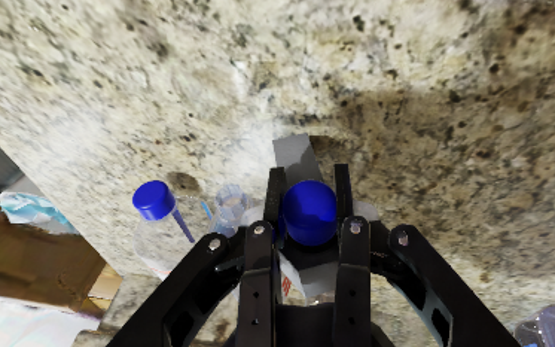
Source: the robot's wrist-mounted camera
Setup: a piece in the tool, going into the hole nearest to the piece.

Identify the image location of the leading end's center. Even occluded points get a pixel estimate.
(312, 220)
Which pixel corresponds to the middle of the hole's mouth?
(312, 225)
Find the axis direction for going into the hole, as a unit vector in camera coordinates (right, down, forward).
[0.11, 0.73, 0.68]
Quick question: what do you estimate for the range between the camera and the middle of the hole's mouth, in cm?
17.7 cm
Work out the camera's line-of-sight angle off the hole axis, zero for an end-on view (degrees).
30.4
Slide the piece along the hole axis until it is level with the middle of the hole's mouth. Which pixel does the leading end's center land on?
(312, 222)
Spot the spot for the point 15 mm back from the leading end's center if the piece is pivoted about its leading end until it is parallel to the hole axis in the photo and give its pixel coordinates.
(309, 205)
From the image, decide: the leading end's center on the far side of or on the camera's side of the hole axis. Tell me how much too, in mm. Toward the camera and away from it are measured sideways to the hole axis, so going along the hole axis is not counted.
2 mm to the far side
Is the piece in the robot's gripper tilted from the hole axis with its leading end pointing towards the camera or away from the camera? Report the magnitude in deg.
1.9° away
